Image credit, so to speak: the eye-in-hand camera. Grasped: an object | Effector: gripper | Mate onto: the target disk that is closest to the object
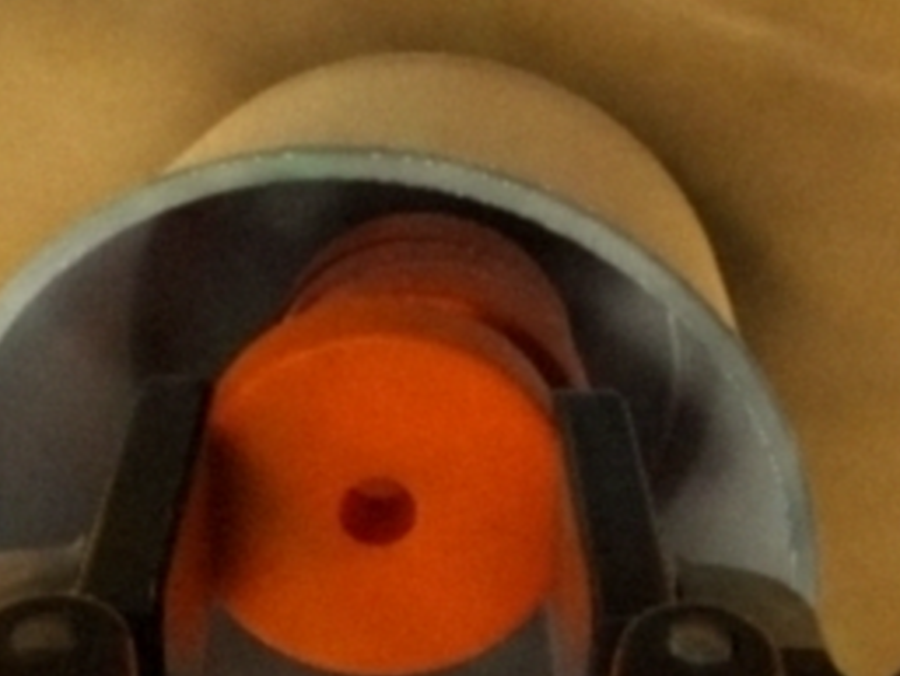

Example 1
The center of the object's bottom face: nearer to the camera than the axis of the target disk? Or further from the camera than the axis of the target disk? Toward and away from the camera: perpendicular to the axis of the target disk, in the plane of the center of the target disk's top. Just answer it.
nearer

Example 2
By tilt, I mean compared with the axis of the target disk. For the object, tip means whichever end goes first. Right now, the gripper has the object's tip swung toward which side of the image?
Left

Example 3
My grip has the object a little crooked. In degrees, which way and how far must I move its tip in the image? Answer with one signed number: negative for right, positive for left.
-6°

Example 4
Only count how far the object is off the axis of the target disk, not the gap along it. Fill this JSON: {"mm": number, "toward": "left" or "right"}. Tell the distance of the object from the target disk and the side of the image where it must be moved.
{"mm": 3.4, "toward": "right"}

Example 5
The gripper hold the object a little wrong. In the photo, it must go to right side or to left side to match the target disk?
Right side

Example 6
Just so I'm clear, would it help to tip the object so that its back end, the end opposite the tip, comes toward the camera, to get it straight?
No
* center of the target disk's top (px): [420, 451]
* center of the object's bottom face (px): [383, 465]
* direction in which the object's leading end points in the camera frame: [-0.03, -0.37, 0.93]
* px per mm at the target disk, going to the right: 9.2
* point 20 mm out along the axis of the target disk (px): [397, 545]
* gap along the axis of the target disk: 15.0 mm
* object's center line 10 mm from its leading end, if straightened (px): [369, 515]
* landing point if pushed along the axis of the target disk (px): [402, 400]
